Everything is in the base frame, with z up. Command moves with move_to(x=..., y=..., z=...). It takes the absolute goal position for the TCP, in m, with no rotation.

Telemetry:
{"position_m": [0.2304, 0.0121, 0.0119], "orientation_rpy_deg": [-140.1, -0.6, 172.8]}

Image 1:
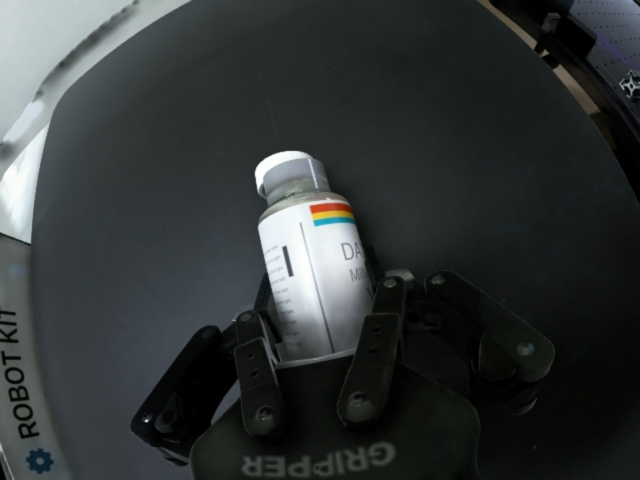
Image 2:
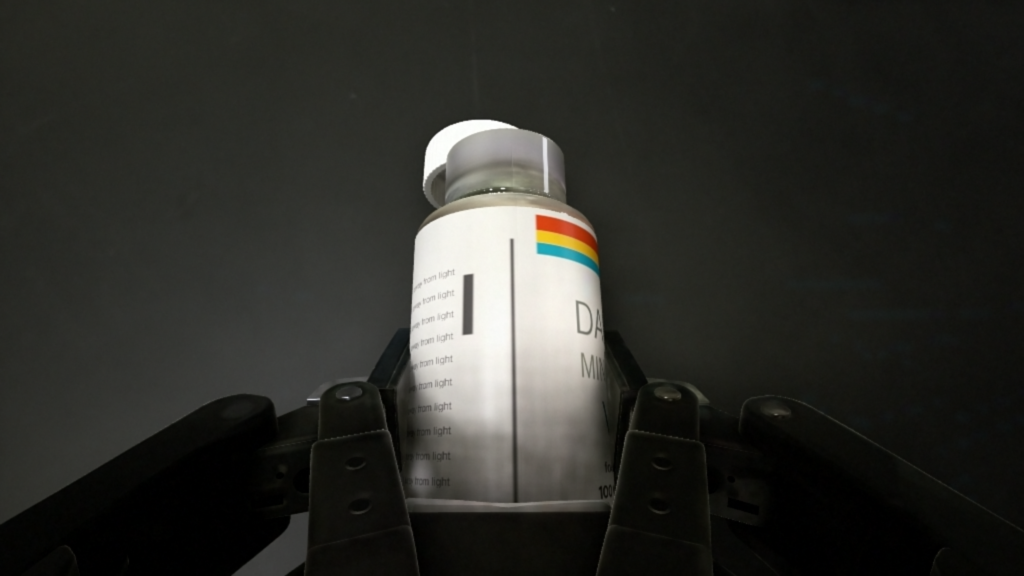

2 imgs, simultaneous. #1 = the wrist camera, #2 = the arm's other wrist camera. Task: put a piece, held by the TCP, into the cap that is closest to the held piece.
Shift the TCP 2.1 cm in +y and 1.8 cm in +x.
move_to(x=0.2484, y=0.0331, z=0.0119)
